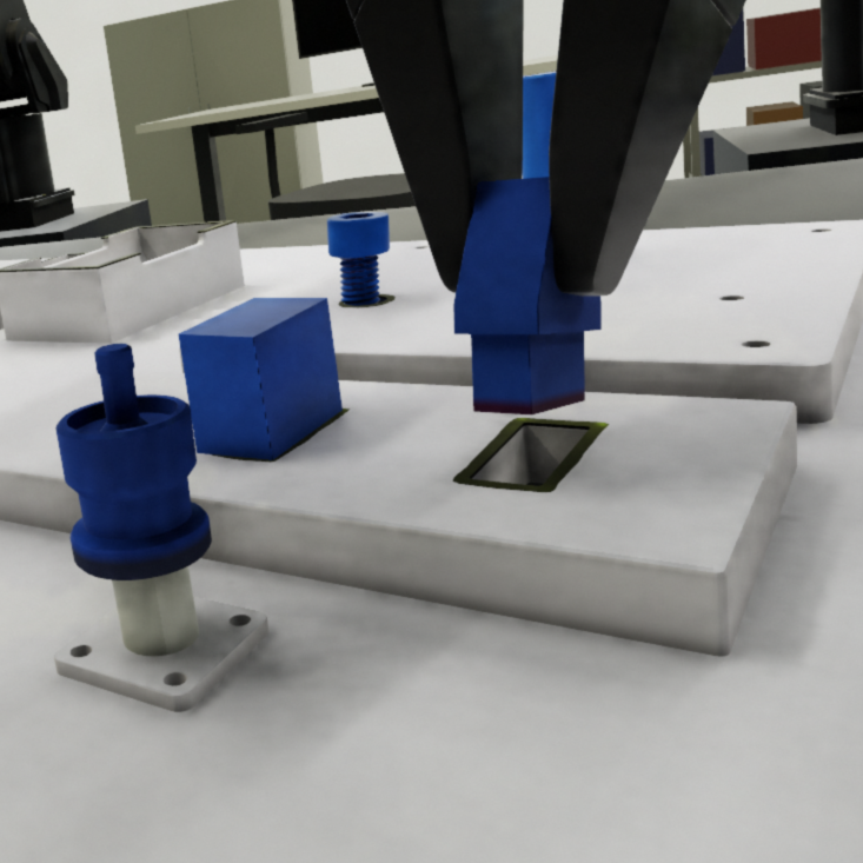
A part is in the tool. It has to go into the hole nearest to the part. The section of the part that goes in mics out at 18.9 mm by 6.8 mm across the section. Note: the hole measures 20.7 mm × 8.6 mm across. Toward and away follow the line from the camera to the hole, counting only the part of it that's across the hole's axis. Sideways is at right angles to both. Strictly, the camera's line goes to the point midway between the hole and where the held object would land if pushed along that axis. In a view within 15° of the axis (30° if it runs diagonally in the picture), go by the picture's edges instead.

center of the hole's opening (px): (531, 451)
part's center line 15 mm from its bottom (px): (529, 279)
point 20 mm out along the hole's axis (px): (518, 294)
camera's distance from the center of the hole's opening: 13.7 cm
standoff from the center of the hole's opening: 7.4 mm
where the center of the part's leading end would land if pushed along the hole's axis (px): (535, 465)
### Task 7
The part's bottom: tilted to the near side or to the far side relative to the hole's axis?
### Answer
near side
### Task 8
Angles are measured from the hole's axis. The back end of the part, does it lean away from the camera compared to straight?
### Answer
Yes
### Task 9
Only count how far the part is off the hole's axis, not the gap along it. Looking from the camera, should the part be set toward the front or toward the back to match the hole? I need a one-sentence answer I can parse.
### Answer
It should be set toward the back.
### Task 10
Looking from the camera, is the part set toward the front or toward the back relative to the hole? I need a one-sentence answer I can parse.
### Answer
It is set toward the front.
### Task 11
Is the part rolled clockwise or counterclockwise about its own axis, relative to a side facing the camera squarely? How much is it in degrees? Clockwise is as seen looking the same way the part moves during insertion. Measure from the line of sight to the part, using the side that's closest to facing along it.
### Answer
19 degrees clockwise
